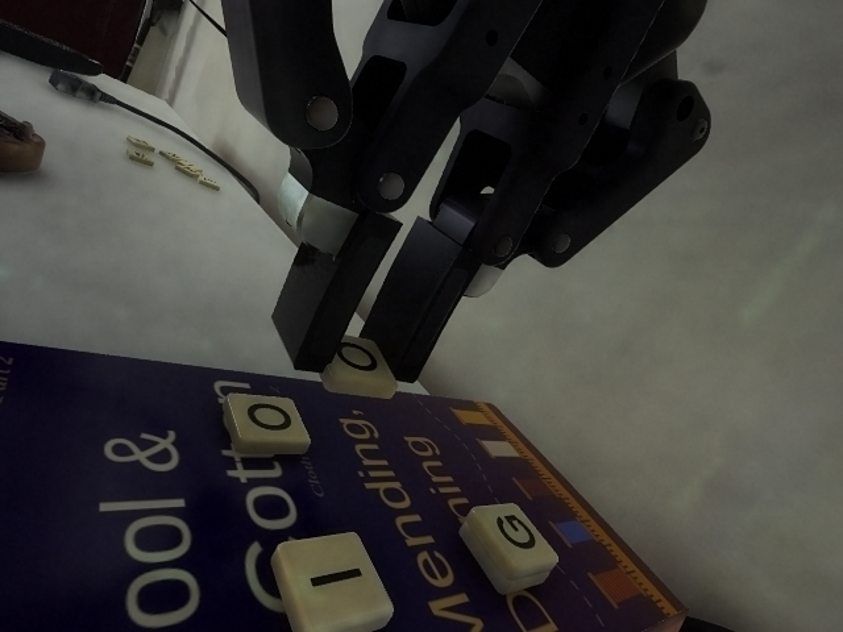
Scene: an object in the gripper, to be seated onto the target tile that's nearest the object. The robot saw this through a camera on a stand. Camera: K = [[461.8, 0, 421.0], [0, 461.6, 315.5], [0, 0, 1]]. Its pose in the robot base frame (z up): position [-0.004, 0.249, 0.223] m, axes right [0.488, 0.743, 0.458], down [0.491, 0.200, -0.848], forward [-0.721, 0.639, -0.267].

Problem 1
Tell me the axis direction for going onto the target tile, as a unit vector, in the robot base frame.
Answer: [0.00, 0.00, -1.00]

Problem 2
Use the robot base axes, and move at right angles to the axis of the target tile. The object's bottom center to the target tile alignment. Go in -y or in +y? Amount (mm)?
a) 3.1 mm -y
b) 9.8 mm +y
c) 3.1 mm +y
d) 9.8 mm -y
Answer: d

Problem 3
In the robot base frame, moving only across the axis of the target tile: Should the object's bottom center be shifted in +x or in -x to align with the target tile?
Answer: -x

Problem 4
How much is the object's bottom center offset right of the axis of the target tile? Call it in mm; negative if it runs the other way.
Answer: +12.9

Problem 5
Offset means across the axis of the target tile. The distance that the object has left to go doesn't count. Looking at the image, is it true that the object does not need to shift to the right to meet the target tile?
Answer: Yes

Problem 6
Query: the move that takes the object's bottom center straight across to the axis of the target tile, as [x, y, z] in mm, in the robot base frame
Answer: [-8.6, -9.8, 0.0]

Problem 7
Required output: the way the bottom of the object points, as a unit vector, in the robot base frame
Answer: [-0.12, 0.01, -0.99]

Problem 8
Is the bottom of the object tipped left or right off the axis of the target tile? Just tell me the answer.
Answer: left

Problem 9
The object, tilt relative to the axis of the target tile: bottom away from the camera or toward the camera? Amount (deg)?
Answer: away, 6°

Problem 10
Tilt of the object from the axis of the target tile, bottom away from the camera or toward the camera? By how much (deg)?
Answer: away, 6°

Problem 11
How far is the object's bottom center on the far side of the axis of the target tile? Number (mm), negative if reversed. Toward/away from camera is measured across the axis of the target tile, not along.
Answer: -1.9

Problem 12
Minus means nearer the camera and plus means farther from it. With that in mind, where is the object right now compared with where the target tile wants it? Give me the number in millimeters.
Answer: -1.9 mm

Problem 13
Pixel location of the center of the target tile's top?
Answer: [269, 416]

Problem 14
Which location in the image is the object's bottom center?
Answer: [348, 369]

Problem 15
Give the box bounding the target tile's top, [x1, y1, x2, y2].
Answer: [225, 390, 314, 442]

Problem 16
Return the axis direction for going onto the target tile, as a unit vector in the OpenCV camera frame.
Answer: [-0.46, 0.85, 0.27]

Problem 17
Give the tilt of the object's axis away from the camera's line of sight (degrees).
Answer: 59°

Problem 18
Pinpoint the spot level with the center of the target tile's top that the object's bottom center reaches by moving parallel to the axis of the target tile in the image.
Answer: [313, 439]
